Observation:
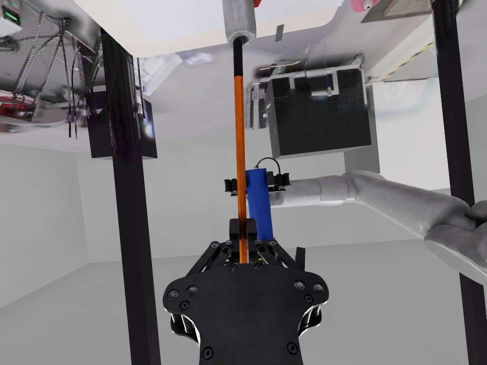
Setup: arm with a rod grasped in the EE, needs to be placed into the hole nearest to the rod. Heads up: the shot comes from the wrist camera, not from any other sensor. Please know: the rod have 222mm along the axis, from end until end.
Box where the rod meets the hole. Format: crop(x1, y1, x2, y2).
crop(210, 0, 310, 100)
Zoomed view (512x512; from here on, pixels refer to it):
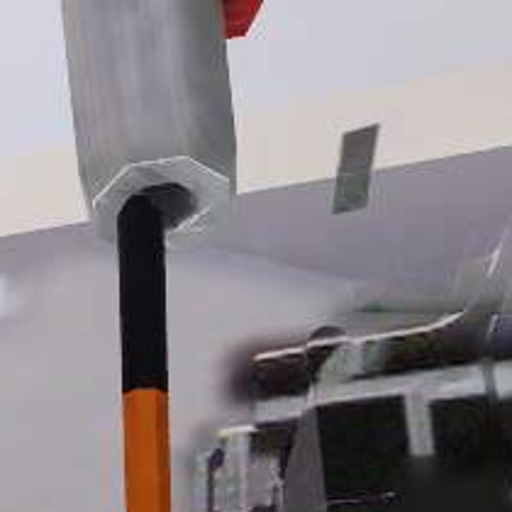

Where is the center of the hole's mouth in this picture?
(162, 211)

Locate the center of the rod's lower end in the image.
(139, 200)

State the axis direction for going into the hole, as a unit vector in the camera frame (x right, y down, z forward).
[-0.11, -0.99, -0.02]

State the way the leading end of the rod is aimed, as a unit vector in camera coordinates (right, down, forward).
[-0.02, -0.99, -0.14]

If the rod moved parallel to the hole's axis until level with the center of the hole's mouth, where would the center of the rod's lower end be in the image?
(138, 184)

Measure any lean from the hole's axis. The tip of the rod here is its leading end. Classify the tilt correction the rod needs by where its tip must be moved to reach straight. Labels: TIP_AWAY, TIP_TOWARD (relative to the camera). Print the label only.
TIP_AWAY

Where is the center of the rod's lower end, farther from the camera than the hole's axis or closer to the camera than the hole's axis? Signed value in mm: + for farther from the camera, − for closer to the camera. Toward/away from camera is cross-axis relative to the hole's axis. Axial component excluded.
-6

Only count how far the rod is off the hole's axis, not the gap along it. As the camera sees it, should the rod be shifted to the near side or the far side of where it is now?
the far side

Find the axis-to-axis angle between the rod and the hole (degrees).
8 deg
